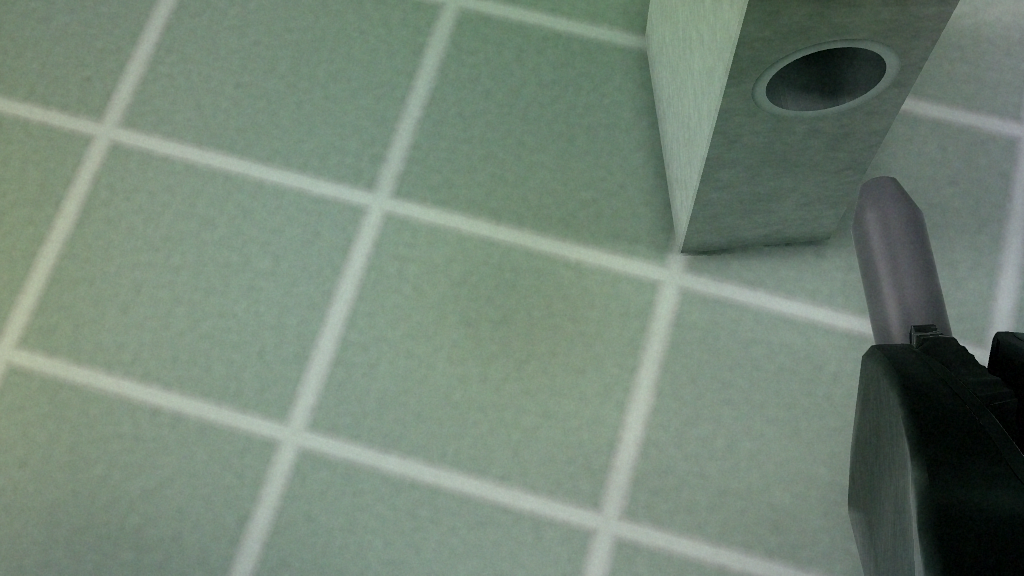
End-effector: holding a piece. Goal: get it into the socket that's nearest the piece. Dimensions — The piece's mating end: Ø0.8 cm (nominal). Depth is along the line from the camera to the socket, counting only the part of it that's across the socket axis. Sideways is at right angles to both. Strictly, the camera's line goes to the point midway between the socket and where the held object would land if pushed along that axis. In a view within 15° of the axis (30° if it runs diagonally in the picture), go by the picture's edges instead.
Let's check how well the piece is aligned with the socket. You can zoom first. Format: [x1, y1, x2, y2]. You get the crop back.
[614, 20, 1024, 430]
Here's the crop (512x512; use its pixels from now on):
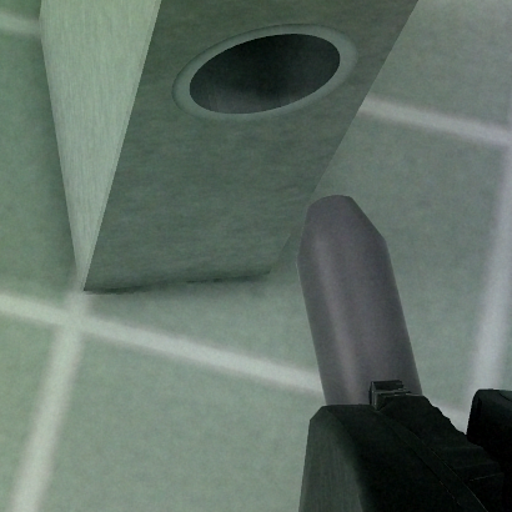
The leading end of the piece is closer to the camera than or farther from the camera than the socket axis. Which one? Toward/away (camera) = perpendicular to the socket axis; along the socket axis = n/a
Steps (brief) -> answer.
Leading end at x=329, y=203, socket at x=264, y=75
Gap along the axis ≈ 12.6 mm
Pushed straight in, it lands at x=302, y=84
Its miss has a component of 17.8 px farther from the camera
Scale that way ≈ 5.17 px/mm
Offset = 17.8 / 5.17 = 3.4 mm
Final answer: Farther
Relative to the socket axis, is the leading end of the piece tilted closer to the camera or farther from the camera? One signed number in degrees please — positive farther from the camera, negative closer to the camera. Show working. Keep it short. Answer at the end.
If it were straight, the piece would be seen about 66° from end-on
It's seen about 67° from end-on
Its back end leans 67 - 66 = 1° farther from the camera, so its leading end points closer to the camera
Final answer: -1
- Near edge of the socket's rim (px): x=254, y=39
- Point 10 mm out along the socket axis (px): x=284, y=171
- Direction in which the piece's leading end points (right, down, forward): [-0.09, -0.93, 0.36]
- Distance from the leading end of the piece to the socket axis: 4.7 mm
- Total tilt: 1°
